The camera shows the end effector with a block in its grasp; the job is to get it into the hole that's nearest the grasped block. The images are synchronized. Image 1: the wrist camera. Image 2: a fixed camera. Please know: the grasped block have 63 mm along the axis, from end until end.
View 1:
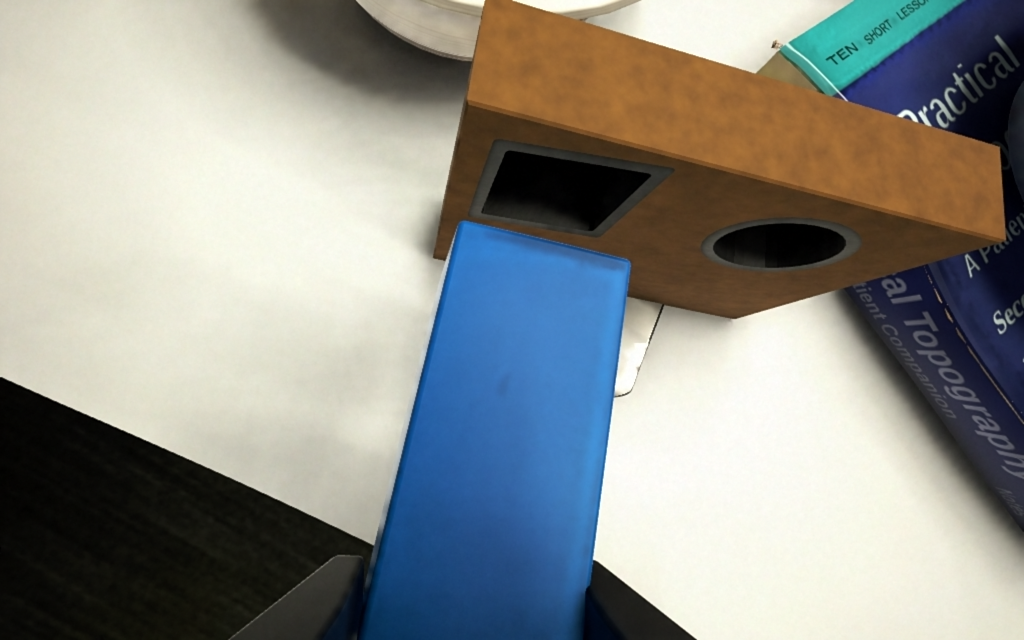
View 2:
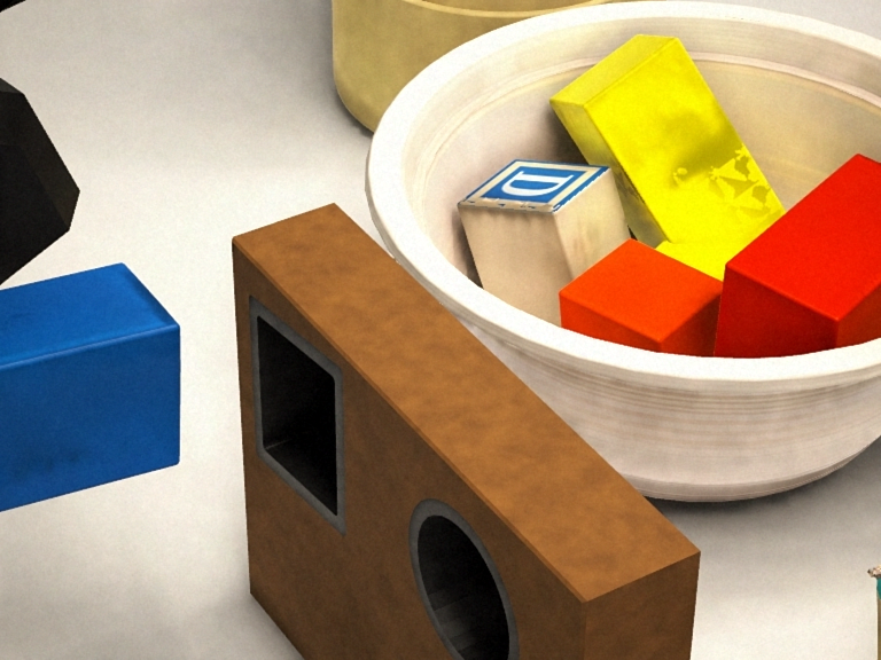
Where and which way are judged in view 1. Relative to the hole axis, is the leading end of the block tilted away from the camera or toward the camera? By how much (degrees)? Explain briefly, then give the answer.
If it were straight, the block would be seen about 72° from end-on
It's seen about 67° from end-on
Its back end leans 72 - 67 = 5° toward the camera, so its leading end points away from the camera
Answer: away, 5°

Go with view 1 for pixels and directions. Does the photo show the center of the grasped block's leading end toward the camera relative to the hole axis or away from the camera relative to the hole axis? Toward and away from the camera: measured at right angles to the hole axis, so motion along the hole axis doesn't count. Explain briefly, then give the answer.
View 1: leading end at (522, 268), hole at (555, 196)
View 2: leading end at (154, 361), hole at (297, 414)
Let g be the gap along the axis, d the offset away from view 1's camera, and s the offset to the right in view 1
s ≈ -5.0 mm
In view 1 it looks 14.2 mm out along the axis: 0.9 g + 0.44 d + 0.01 s = 14.2
In view 2 it looks -19.0 mm across the axis (down is positive): 0.86 d + 0.5 s = -19.0
Solving: g = 25.2 mm, d = -19.2 mm
Answer: toward

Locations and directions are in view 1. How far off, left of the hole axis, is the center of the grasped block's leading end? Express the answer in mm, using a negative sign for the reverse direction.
5.0

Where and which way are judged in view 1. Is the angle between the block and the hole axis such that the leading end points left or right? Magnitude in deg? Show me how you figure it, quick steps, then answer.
Leading end at (522, 268)
50 mm back along its center line: (465, 545)
If it were straight, that would be at (482, 544)
The difference has a component of 15.9 px left
At about 5.95 px/mm, that's 15.9 / 5.95 = 2.7 mm
Its back end leans asin(2.7 / 50) = 3° that way, so its leading end points right
Answer: right, 3°
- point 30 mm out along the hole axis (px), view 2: (159, 466)
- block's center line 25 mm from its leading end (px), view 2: (29, 392)
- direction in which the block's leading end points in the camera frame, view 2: [0.88, -0.22, 0.42]
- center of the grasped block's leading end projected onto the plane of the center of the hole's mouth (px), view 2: (271, 319)
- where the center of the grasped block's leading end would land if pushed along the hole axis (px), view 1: (538, 151)
